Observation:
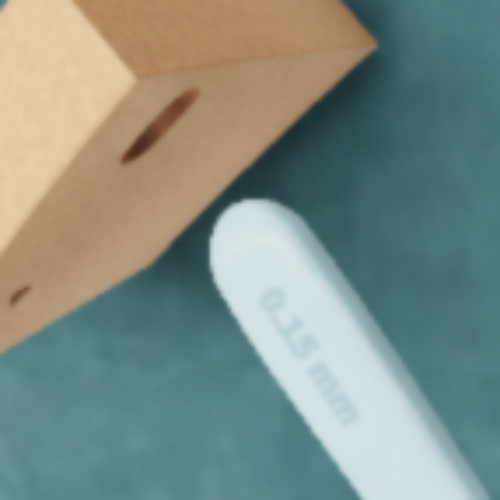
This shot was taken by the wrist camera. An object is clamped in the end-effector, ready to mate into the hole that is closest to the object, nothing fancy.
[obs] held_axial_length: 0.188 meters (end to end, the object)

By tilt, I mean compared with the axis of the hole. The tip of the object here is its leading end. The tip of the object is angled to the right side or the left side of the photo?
It is angled to the right side.

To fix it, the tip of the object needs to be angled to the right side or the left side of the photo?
It needs to be angled to the left side.

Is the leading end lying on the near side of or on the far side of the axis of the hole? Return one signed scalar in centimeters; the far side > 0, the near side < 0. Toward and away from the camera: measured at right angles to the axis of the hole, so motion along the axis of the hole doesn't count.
-0.7

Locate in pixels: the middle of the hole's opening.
[160, 126]

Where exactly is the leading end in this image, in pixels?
[230, 207]

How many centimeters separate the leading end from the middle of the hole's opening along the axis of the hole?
1.6 cm

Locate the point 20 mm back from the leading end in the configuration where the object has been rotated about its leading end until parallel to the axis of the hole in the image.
[329, 325]

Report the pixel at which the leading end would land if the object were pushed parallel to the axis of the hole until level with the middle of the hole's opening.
[153, 114]
